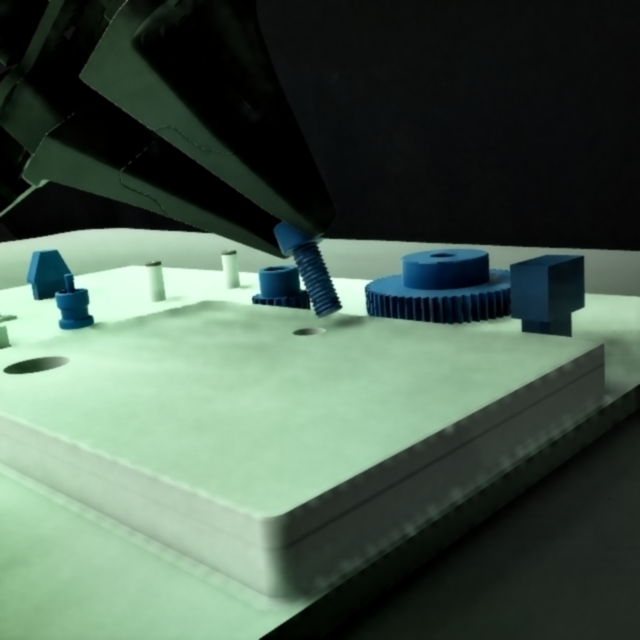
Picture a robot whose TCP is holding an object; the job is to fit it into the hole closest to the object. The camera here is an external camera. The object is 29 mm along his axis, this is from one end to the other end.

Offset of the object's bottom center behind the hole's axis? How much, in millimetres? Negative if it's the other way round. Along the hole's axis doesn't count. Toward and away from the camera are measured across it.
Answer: 4.7
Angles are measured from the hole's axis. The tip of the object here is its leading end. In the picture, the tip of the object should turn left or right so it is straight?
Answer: left
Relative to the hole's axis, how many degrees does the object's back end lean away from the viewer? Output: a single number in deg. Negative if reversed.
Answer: 19
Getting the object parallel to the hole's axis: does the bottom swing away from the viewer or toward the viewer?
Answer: away
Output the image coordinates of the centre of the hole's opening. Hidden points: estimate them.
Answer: (309, 331)
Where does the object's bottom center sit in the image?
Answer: (330, 313)
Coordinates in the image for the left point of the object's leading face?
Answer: (316, 318)
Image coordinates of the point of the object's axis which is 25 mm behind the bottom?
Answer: (297, 232)
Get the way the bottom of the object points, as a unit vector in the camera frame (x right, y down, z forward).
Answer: [0.37, 0.92, -0.11]
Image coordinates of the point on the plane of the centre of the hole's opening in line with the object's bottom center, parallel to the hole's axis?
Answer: (331, 325)
